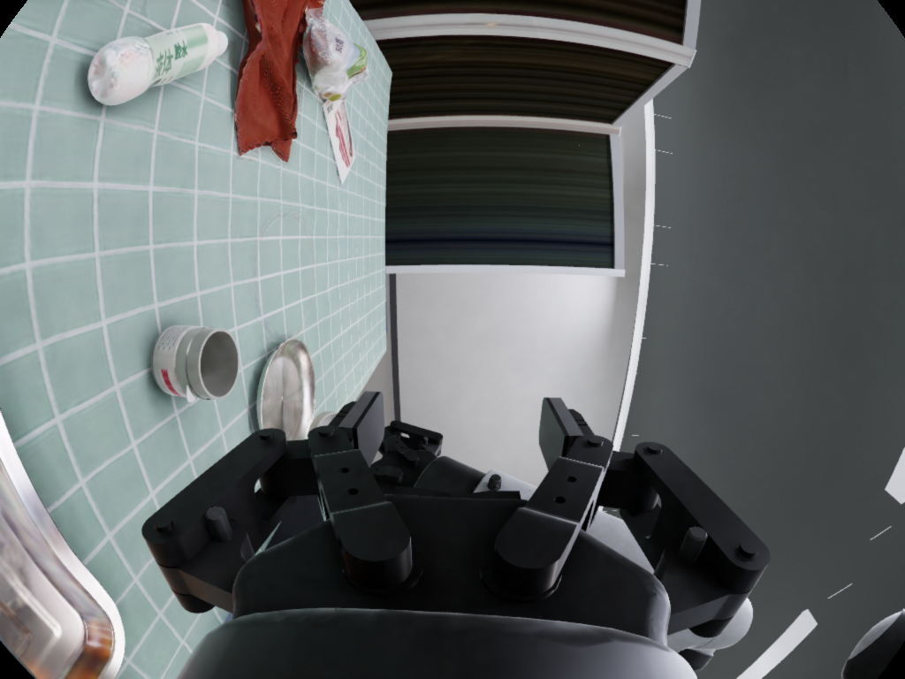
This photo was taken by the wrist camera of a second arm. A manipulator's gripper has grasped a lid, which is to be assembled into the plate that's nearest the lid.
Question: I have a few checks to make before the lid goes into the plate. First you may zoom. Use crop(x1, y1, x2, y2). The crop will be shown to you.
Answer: crop(170, 290, 470, 590)
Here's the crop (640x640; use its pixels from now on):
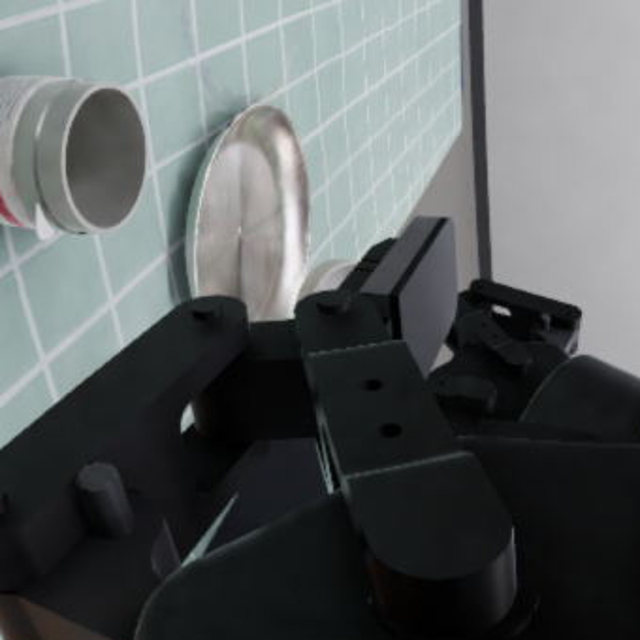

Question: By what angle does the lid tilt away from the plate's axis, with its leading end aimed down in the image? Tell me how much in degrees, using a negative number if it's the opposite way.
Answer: -6

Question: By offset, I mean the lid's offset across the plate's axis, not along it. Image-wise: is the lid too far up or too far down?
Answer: Too far down

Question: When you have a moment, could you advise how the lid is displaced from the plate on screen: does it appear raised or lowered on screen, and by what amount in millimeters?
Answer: Lowered, 33 mm

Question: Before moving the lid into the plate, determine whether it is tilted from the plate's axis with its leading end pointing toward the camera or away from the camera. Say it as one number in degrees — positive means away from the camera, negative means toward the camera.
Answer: 28

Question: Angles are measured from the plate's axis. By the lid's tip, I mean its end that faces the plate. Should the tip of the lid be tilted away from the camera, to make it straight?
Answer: No

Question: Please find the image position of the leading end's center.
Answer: (334, 309)

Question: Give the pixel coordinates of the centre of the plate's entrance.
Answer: (260, 238)

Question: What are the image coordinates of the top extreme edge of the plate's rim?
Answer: (273, 110)

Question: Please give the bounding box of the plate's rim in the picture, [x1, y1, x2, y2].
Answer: [194, 109, 309, 365]

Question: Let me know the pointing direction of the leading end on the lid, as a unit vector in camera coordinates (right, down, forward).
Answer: [-0.86, -0.01, 0.51]

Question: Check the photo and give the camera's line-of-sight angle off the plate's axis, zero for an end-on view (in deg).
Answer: 64 degrees

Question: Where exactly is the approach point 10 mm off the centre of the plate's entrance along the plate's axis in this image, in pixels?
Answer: (277, 239)

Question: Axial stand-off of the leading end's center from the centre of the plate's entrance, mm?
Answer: 43 mm

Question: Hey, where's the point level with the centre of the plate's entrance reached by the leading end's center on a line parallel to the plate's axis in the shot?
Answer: (259, 301)
